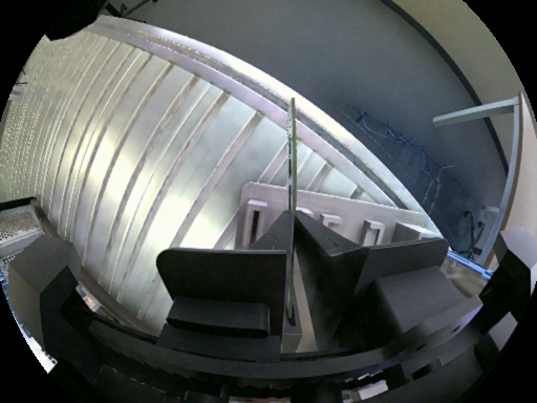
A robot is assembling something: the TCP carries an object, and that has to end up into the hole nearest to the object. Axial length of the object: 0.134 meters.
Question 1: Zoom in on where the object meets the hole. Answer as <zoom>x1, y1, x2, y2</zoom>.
<zoom>190, 150, 420, 380</zoom>
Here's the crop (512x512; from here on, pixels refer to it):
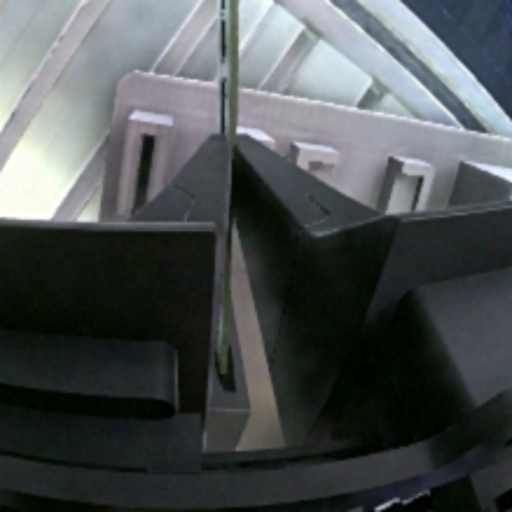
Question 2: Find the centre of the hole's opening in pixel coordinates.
(223, 358)
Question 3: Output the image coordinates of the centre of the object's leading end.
(220, 341)
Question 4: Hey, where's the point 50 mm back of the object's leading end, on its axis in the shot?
(225, 210)
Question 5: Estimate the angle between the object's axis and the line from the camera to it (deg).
47°
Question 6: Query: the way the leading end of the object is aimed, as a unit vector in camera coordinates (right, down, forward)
[0.02, 0.98, 0.22]
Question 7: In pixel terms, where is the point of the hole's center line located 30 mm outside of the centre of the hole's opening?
(244, 287)
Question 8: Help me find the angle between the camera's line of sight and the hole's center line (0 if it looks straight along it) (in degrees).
51°
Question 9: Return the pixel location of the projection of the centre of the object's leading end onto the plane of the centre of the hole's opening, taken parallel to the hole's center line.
(215, 357)
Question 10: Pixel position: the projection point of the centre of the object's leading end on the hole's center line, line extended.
(228, 342)
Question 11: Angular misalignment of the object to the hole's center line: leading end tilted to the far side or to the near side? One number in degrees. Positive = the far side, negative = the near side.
7
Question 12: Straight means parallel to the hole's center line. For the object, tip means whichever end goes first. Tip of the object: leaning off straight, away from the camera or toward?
Away
